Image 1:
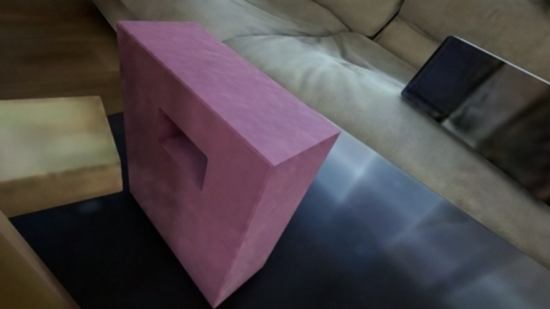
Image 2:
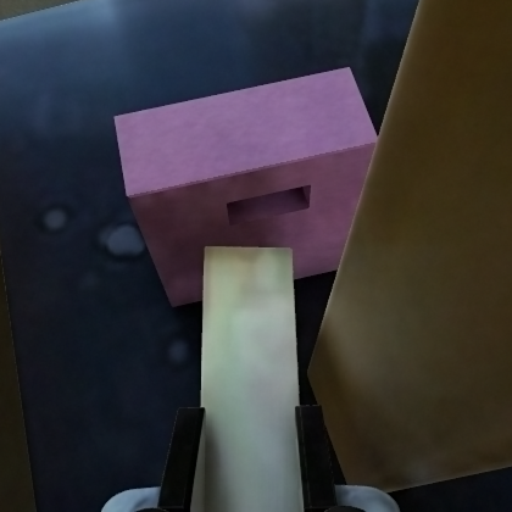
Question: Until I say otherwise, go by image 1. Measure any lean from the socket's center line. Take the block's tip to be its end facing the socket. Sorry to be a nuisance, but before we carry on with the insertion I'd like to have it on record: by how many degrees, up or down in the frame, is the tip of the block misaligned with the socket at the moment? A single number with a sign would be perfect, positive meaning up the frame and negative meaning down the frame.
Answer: -9°
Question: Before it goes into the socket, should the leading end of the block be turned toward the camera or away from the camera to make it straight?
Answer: away
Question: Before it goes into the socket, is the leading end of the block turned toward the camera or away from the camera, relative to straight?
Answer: toward
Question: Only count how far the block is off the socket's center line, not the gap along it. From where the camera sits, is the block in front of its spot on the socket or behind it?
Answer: behind
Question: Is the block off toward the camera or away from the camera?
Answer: away from the camera
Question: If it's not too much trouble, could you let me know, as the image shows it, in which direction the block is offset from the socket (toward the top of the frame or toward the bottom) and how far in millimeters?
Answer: Toward the top of the frame, 7 mm
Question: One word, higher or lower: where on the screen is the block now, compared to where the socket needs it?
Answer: higher
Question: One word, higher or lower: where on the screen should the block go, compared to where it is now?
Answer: lower
